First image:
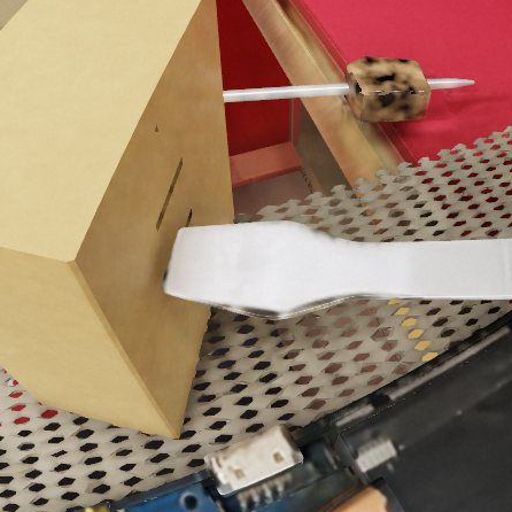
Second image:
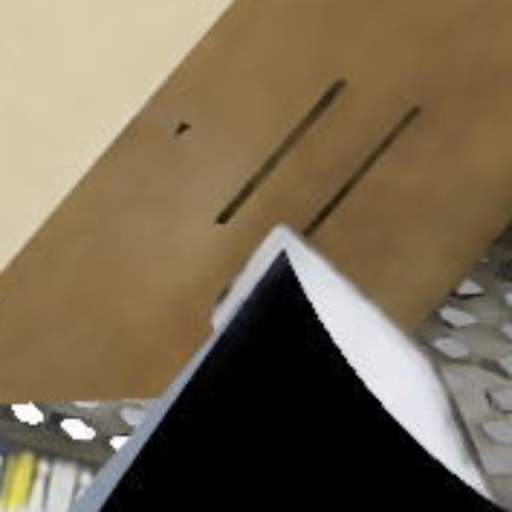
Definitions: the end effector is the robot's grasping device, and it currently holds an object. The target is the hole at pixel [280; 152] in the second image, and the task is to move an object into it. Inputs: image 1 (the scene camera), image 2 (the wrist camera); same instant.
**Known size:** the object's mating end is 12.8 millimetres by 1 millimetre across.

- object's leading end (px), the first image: [165, 260]
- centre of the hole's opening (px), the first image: [170, 192]
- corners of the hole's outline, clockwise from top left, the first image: [181, 156], [183, 163], [157, 232], [155, 226]
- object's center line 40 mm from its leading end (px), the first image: [458, 268]
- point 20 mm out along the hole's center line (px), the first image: [307, 210]
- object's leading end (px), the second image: [239, 264]
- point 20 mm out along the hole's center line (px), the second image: [470, 363]
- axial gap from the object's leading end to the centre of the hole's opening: 1.3 mm
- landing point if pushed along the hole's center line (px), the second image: [228, 251]
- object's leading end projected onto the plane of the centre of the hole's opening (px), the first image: [157, 259]
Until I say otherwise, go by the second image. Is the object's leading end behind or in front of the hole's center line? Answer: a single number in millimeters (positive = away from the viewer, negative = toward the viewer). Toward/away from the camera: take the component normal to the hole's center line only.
6.8
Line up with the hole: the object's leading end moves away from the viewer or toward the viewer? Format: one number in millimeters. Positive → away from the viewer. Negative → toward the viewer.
-6.8
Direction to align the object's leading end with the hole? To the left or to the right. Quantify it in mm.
right, 7.2 mm
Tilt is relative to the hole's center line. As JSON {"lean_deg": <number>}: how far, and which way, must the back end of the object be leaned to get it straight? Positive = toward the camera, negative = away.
{"lean_deg": -7.5}
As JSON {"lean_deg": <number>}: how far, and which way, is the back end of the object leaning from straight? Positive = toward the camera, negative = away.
{"lean_deg": 7.5}
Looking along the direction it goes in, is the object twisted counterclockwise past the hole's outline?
Yes.
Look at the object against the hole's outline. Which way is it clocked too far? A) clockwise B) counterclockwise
B
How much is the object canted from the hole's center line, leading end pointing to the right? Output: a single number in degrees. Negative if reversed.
0.4
